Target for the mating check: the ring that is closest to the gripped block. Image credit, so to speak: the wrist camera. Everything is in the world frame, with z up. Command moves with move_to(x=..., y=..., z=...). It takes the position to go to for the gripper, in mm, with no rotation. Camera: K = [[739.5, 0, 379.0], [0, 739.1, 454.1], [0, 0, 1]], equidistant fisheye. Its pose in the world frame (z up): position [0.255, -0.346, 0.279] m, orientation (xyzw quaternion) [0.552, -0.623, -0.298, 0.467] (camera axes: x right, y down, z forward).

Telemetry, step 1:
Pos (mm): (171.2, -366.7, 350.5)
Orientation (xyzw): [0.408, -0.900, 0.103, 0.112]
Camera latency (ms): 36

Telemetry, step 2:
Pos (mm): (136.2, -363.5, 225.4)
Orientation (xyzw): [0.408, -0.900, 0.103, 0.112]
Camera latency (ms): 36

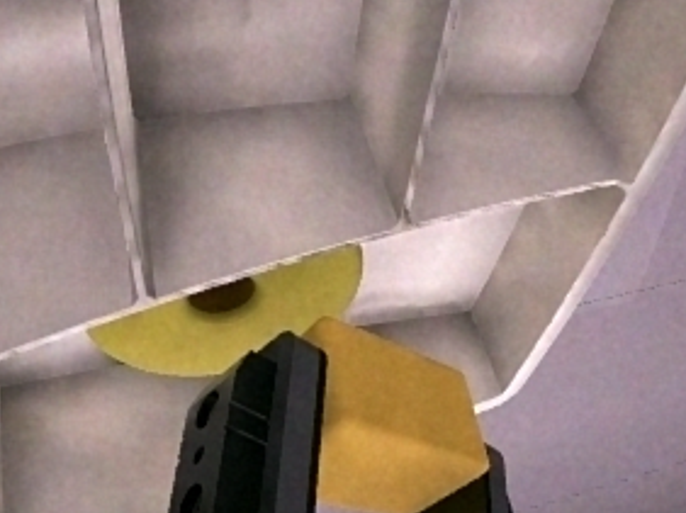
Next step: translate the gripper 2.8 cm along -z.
move_to(x=136.2, y=-363.5, z=197.4)

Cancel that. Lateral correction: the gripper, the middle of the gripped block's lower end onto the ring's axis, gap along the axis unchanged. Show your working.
Now at (136.2, -363.5, 225.4)
Move by (-12.6, 22.5, 0.0)
x: 136.2 - 12.6 = 123.6
y: -363.5 + 22.5 = -341.0
z: 225.4 + 0.0 = 225.4
=> move_to(x=123.6, y=-341.0, z=225.4)

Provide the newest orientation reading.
[0.408, -0.900, 0.103, 0.112]

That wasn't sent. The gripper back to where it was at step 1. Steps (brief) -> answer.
Now at (136.2, -363.5, 225.4)
Move by (35.0, -3.2, 125.1)
x: 136.2 + 35.0 = 171.2
y: -363.5 - 3.2 = -366.7
z: 225.4 + 125.1 = 350.5
=> move_to(x=171.2, y=-366.7, z=350.5)
